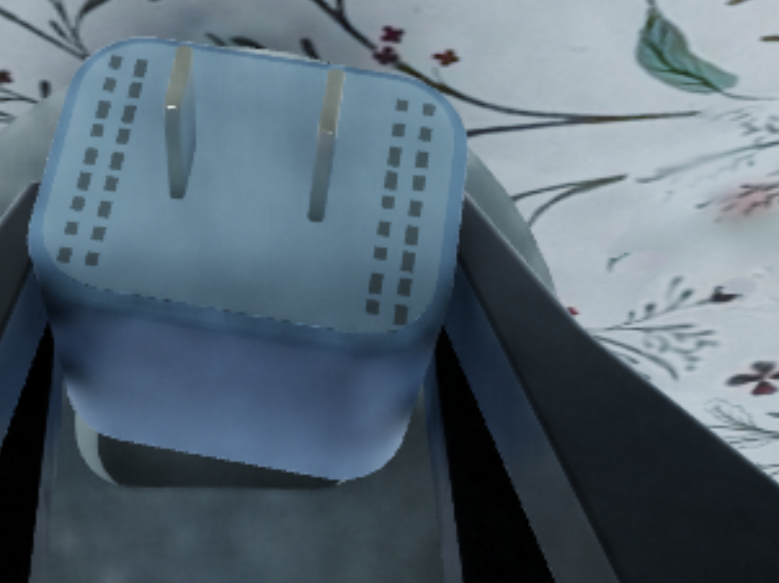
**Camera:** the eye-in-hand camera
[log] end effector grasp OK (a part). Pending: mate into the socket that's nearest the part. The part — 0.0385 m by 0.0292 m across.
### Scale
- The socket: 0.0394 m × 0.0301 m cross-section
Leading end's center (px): (245, 342)
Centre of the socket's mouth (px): (223, 373)
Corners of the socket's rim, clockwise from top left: (81, 261), (369, 263), (373, 490), (73, 486)
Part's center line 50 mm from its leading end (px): (253, 118)
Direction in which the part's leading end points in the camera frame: [0.02, 0.49, 0.87]
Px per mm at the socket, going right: 7.5

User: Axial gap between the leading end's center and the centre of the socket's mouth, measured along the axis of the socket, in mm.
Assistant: Unclear from nearly end-on: about 22 to 42 mm. A look from the side would settle it.
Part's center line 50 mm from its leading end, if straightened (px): (248, 260)
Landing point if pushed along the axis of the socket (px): (244, 369)

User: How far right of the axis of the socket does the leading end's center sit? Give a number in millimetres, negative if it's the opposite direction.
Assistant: 2.8

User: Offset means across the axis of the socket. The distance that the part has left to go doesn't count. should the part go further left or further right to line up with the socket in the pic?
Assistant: further left

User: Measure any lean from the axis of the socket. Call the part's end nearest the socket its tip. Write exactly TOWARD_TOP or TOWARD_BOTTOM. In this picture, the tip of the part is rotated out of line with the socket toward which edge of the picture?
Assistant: TOWARD_BOTTOM

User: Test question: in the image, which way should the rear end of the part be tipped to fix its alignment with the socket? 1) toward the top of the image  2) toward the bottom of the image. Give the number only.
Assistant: 2

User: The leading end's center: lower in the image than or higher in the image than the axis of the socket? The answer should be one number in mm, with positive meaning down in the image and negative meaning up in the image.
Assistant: -0.4

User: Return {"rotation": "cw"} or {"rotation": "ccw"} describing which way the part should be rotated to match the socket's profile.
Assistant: {"rotation": "ccw"}

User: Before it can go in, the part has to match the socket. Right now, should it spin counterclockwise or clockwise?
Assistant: counterclockwise
